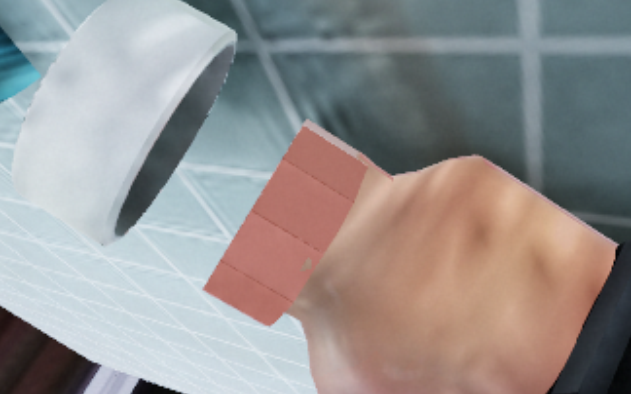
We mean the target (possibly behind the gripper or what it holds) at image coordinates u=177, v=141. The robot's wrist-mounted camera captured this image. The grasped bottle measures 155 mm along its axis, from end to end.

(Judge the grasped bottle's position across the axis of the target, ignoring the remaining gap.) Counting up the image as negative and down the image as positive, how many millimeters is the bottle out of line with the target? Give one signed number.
+2.7 mm
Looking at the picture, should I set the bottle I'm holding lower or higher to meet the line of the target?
higher
